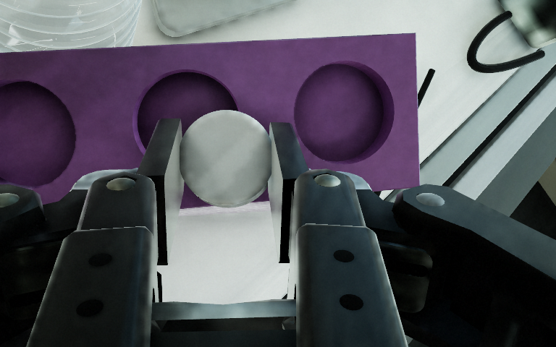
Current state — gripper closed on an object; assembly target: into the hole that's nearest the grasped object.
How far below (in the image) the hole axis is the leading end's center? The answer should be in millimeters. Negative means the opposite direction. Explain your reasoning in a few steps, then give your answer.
Leading end at [228, 161], hole at [187, 123]
Gap along the axis ≈ 8.5 mm
Pushed straight in, it lands at [227, 159]
Its miss has a component of 35.4 px down in the image
Scale that way ≈ 3.23 px/mm
Offset = 35.4 / 3.23 = 11.0 mm
Answer: 11.0
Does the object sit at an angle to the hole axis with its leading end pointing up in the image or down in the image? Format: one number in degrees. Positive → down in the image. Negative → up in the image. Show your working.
Leading end at [228, 161]
10 mm back along its center line: [227, 158]
If it were straight, that would be at [230, 165]
The difference has a component of 6.3 px up in the image
At about 3.62 px/mm, that's 6.3 / 3.62 = 1.7 mm
Its tail end leans asin(1.7 / 10) = 10° that way, so its leading end points down in the image
Answer: 10
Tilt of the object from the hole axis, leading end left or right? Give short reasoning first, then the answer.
Leading end at [228, 161]
10 mm back along its center line: [227, 158]
If it were straight, that would be at [230, 165]
The difference has a component of 2.6 px left
At about 3.66 px/mm, that's 2.6 / 3.66 = 0.7 mm
Its tail end leans asin(0.7 / 10) = 4° that way, so its leading end points right
Answer: right
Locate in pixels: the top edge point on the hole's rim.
[186, 69]
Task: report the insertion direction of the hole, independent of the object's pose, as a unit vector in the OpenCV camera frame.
[-0.14, -0.12, 0.98]
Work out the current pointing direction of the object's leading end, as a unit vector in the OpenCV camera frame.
[-0.06, 0.05, 1.00]
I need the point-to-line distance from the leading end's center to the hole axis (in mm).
16.2 mm
